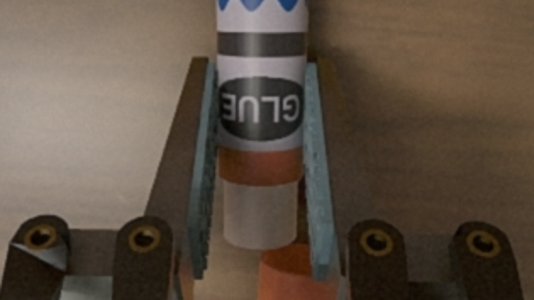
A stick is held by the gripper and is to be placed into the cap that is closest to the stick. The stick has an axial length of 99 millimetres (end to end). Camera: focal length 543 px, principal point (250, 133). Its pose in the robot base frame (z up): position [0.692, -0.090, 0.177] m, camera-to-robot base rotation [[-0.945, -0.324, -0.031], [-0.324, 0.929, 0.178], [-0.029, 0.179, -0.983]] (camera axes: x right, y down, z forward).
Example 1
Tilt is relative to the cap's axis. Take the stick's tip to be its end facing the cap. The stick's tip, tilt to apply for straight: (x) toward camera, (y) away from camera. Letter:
x
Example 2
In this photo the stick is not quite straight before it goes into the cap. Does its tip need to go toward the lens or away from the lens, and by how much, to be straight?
Toward the lens, 3°
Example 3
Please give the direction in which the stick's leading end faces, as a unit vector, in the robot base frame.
[-0.32, 0.95, -0.04]
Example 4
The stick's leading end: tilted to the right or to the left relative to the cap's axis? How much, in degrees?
4° right
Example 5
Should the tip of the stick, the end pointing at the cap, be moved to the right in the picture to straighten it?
No
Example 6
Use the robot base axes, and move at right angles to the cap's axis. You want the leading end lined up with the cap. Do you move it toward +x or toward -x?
-x
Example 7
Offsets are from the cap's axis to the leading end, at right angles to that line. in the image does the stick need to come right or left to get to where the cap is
right
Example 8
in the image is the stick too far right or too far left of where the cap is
too far left
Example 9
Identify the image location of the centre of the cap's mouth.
(301, 259)
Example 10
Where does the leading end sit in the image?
(260, 234)
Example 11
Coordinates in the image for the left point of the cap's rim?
(264, 255)
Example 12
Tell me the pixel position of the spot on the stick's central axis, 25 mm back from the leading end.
(260, 158)
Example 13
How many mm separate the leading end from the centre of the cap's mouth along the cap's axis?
7 mm
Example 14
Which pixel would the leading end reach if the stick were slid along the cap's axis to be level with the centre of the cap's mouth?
(258, 255)
